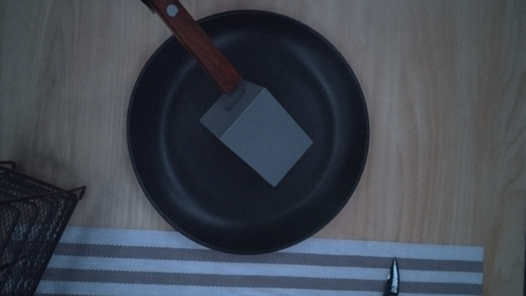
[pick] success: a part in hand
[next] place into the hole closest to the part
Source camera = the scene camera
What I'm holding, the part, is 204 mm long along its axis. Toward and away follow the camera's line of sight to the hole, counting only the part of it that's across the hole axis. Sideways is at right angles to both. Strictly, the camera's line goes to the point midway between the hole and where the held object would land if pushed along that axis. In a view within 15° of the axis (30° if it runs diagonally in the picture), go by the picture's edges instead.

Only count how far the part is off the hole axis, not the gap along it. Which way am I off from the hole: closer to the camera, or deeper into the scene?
Deeper into the scene.

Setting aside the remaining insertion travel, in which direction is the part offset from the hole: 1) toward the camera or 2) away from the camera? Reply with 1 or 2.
2

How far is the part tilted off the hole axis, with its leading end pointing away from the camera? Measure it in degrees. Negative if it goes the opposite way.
-4

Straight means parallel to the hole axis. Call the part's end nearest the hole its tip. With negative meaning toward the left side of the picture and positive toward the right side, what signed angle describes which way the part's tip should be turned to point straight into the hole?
+4°

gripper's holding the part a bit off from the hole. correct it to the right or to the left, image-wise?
to the left

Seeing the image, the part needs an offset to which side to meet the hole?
The left
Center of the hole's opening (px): (234, 98)
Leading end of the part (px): (233, 86)
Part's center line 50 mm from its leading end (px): (184, 26)
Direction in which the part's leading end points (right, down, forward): [0.57, 0.65, 0.51]
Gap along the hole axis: 0.36 cm
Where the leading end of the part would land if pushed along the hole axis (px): (236, 90)
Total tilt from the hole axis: 6 degrees
